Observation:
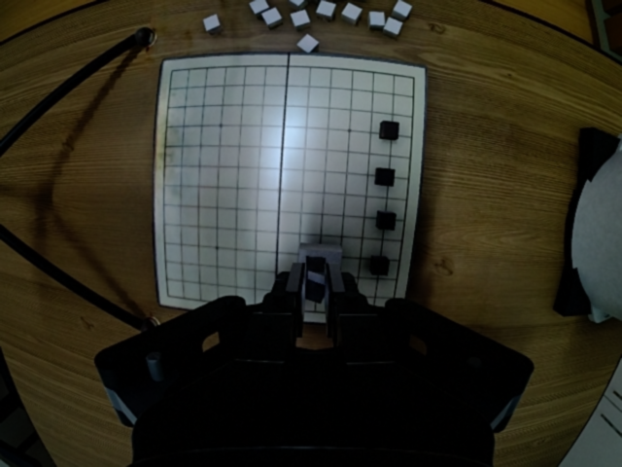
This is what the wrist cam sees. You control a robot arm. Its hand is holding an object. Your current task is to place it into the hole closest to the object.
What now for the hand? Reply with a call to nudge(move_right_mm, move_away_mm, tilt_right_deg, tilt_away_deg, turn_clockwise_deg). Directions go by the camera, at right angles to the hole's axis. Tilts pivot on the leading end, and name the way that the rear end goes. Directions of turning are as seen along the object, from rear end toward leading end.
nudge(0.1, -0.3, -1, -5, -17)
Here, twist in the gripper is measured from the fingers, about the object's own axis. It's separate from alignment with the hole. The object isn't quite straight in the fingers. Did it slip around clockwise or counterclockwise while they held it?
It slipped around clockwise, 20 degrees.
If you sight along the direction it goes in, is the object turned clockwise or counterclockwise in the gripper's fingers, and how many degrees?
Clockwise, 20 degrees
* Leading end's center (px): (314, 282)
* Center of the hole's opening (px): (315, 266)
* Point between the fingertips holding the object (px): (315, 286)
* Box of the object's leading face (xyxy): [301, 270, 327, 294]
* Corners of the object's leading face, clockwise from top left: (308, 270), (327, 277), (320, 294), (301, 288)
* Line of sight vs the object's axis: 25°
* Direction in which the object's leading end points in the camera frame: [0.01, -0.28, 0.96]
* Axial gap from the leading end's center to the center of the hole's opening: 29.1 mm
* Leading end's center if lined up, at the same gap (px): (314, 282)
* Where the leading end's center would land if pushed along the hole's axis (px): (315, 266)
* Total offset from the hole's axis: 0.3 mm
